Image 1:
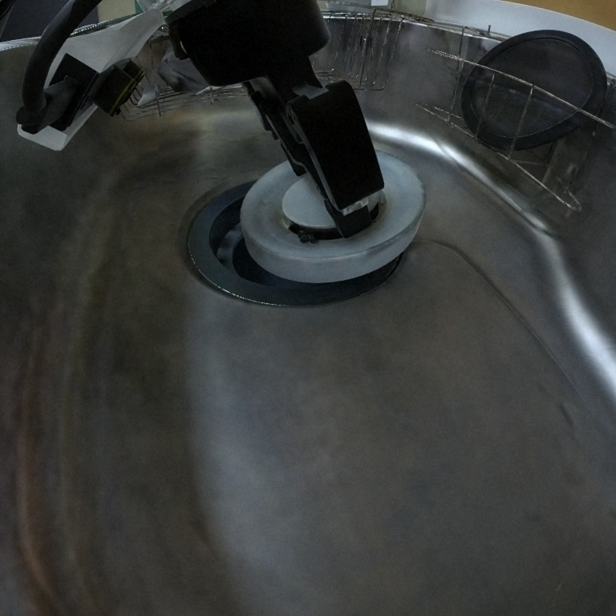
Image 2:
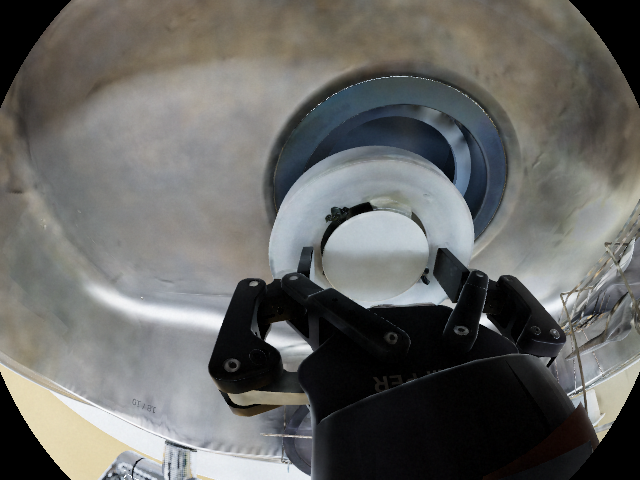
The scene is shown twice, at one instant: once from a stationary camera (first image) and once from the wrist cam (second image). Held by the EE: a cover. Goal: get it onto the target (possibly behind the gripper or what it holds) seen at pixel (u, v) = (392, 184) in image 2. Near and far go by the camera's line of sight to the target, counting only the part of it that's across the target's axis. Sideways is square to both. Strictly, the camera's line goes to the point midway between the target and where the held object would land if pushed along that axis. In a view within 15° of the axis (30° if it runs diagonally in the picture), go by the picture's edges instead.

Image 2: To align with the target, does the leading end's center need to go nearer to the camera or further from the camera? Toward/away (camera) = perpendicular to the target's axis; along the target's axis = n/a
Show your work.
Image 2: leading end at (374, 246), target at (392, 184)
Image 1: leading end at (329, 210), target at (295, 249)
Let g be the gap along the axis, d the offset away from image 2's camera, and s the offset to the right in image 2
s ≈ -26.8 mm
In image 2 it looks 36.8 mm out along the axis: 0.58 g + 0.81 d + 0.09 s = 36.8
In image 1 it looks 26.4 mm across the axis (right is positive): 0.75 d - 0.67 s = 26.4
Solving: g = 51.9 mm, d = 11.3 mm
So: Nearer
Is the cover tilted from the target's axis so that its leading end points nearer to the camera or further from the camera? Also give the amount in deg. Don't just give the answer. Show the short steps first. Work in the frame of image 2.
Leading end at (374, 246)
20 mm back along its center line: (379, 263)
If it were straight, that would be at (378, 269)
The difference has a component of 4.6 px nearer to the camera
At about 0.91 px/mm, that's 4.6 / 0.91 = 5.1 mm
Its back end leans asin(5.1 / 20) = 15° that way, so its leading end points further from the camera
So: 15° further
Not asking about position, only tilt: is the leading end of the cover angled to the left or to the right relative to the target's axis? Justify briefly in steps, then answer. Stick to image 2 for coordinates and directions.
Leading end at (374, 246)
20 mm back along its center line: (379, 263)
If it were straight, that would be at (378, 269)
The difference has a component of 2.7 px to the right
At about 1.5 px/mm, that's 2.7 / 1.5 = 1.8 mm
Its back end leans asin(1.8 / 20) = 5° that way, so its leading end points to the left
So: Left
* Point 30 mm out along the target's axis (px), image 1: (296, 223)
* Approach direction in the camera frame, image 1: [-0.04, 0.64, 0.77]
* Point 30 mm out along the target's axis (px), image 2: (401, 206)
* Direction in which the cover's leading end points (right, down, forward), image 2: [0.03, -0.50, 0.86]
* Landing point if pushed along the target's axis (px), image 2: (366, 203)
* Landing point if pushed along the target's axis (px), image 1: (325, 259)
